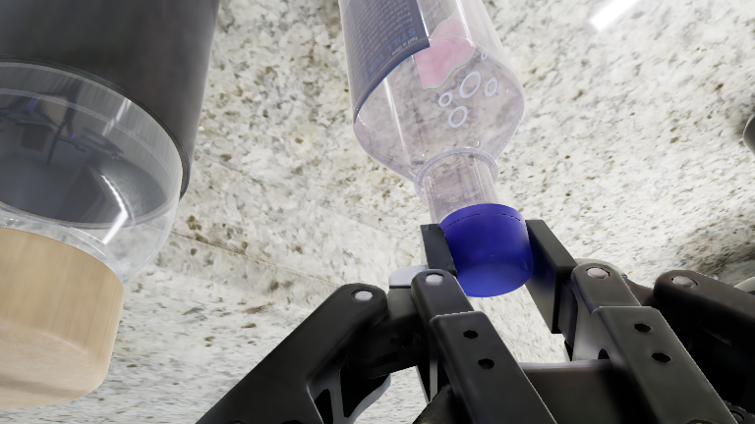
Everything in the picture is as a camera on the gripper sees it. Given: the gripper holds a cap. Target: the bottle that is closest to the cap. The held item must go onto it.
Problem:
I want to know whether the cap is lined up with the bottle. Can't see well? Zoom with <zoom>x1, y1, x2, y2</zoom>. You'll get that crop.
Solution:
<zoom>400, 170, 540, 310</zoom>
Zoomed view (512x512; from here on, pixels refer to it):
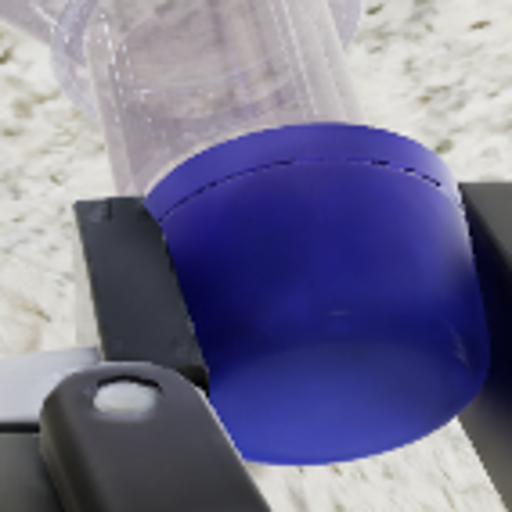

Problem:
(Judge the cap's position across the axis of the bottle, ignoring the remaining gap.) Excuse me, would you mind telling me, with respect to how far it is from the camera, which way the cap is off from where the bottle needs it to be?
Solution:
Too near the camera

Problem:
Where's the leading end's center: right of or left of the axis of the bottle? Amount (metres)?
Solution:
right, 0.0033 m

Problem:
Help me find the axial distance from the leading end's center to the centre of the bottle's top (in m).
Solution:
0.0047 m

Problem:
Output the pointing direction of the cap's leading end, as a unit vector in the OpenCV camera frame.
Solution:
[-0.02, -0.80, 0.60]

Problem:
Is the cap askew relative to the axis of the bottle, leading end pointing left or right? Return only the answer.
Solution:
right

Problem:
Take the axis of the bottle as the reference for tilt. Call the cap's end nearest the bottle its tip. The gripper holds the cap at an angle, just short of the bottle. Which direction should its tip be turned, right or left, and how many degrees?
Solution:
Left, 5 degrees

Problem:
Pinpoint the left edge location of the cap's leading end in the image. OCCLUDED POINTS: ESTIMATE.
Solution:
(136, 247)

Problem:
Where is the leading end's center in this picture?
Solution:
(293, 217)

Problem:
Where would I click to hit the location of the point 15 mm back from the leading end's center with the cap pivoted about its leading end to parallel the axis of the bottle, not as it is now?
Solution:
(334, 353)

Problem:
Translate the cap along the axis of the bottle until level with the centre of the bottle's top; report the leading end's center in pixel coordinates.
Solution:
(281, 177)

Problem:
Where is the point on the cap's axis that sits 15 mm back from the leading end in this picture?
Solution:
(318, 356)

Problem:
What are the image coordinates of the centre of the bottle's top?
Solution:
(250, 195)
